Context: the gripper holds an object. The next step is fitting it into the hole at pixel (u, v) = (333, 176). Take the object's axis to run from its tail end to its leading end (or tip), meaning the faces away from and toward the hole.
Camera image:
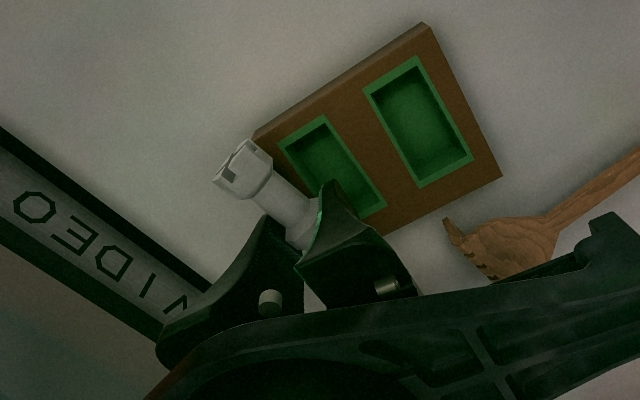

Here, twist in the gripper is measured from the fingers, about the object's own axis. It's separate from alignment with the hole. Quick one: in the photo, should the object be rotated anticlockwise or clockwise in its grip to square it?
It should be rotated clockwise in its grip.
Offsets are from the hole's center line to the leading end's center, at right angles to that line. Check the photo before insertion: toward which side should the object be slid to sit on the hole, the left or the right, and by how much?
The right, 24 mm
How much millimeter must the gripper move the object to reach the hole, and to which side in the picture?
24 mm to the right
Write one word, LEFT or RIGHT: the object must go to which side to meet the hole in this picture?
RIGHT
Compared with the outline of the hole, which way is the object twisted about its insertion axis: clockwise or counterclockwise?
It's twisted counterclockwise.
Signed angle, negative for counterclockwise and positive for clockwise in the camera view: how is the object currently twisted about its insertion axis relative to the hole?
-13°
